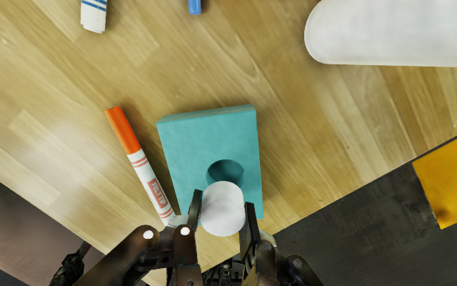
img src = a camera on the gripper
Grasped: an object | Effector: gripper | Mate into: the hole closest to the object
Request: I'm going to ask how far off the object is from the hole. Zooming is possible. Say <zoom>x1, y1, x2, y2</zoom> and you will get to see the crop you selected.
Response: <zoom>180, 160, 280, 260</zoom>
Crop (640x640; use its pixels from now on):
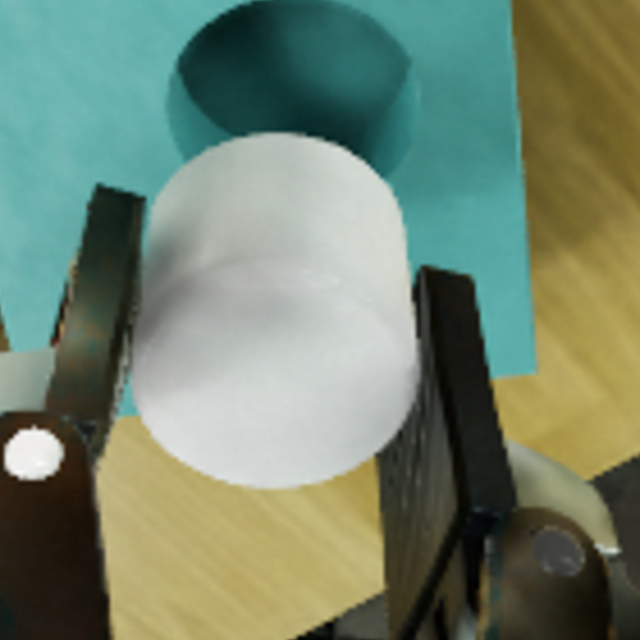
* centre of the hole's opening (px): (293, 107)
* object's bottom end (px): (275, 241)
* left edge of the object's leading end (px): (147, 241)
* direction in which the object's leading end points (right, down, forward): [-0.02, -0.39, 0.92]
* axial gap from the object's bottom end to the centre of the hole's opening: 17.4 mm
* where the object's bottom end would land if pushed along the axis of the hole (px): (277, 165)
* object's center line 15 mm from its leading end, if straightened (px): (273, 320)

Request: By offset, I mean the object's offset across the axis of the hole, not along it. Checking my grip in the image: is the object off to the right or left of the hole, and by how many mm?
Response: Left, 2.2 mm

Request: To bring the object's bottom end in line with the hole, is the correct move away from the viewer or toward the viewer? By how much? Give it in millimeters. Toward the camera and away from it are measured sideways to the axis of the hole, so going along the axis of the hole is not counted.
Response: 9.9 mm toward

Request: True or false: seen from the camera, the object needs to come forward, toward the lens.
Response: True

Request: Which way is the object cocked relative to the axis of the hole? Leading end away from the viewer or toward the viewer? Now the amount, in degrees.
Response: 0°
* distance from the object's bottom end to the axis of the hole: 10.1 mm
